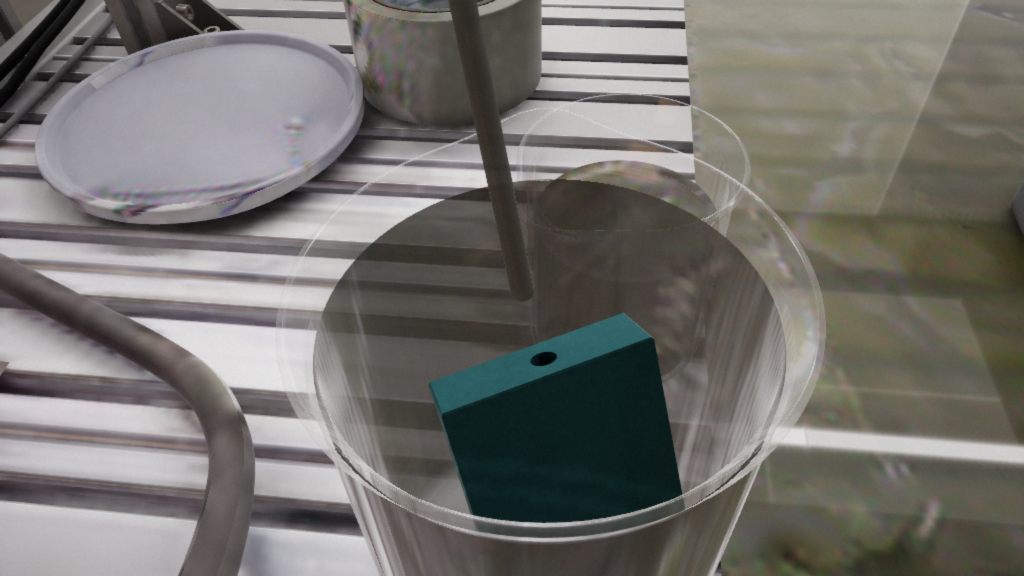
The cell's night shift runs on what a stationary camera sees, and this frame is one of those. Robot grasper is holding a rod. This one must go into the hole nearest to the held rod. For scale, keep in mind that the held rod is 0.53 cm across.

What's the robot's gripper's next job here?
Tilt the rod's tail end 2 degrees to the left and 2 degrees nearer to the camera, pivoting on its leading end. Move the rod 1 mm to the right and 6 mm nearer to the camera. Then slide it straight in.

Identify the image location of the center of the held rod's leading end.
[524, 300]

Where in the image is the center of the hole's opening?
[543, 358]

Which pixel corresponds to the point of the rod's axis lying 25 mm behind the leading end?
[502, 195]

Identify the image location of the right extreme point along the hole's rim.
[557, 355]

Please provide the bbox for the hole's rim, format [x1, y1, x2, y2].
[530, 351, 556, 366]

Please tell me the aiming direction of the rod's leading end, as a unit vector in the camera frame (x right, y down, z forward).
[0.19, 0.92, 0.35]

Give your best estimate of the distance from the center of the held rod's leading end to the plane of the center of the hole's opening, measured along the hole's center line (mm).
12

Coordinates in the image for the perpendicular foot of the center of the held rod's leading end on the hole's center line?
[531, 311]

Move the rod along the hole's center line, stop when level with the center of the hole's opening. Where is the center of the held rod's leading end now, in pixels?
[536, 347]

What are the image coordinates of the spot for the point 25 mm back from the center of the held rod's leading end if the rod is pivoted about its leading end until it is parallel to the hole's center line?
[498, 197]
